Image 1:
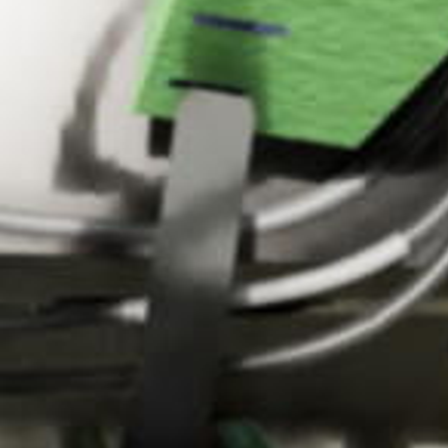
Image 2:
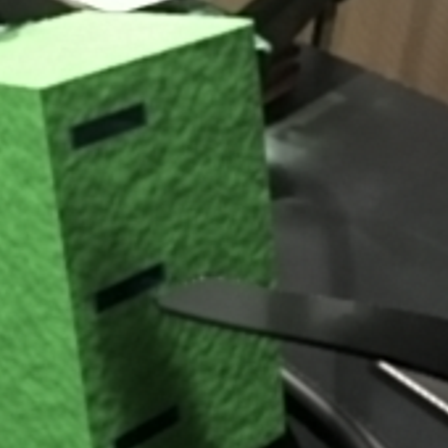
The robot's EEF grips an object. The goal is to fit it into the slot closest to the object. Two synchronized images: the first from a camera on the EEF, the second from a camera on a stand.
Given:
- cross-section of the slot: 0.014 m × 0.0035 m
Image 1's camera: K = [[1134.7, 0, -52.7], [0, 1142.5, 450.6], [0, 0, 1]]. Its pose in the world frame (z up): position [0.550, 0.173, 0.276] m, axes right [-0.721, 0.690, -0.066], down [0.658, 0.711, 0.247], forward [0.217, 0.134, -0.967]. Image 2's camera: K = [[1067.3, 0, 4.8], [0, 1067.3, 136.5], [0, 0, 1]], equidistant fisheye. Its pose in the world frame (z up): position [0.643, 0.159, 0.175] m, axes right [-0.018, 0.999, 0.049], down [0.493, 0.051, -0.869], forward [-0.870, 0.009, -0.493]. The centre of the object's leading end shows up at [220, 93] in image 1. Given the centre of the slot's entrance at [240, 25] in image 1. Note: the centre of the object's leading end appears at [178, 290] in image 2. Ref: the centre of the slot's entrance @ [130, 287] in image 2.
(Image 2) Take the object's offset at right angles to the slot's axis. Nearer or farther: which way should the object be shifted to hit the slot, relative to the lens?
Farther
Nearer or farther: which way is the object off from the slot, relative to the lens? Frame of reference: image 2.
Nearer
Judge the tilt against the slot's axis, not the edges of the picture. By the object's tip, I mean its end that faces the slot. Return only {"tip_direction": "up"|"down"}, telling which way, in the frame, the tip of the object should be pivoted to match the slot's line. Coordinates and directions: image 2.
{"tip_direction": "up"}
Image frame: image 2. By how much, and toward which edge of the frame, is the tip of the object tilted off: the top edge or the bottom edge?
2° toward the bottom edge
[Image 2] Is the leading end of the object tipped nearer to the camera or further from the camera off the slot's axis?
further
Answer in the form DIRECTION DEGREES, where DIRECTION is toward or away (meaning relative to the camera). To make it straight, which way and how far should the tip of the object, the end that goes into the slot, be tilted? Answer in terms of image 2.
toward 2
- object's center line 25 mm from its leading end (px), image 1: [195, 241]
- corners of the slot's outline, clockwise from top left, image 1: [200, 13], [284, 26], [279, 36], [196, 23]
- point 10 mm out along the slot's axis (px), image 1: [231, 83]
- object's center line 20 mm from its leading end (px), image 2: [280, 318]
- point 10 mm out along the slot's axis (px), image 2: [174, 302]
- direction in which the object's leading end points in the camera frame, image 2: [-0.56, -0.08, 0.83]
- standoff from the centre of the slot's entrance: 13.5 mm
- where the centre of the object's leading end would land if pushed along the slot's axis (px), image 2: [117, 270]
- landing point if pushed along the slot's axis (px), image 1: [232, 13]
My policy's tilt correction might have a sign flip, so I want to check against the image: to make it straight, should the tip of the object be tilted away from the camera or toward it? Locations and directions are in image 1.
The tip should be tilted toward the camera.
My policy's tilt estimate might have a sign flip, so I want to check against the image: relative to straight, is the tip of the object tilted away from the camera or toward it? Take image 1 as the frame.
The tip is tilted away from the camera.
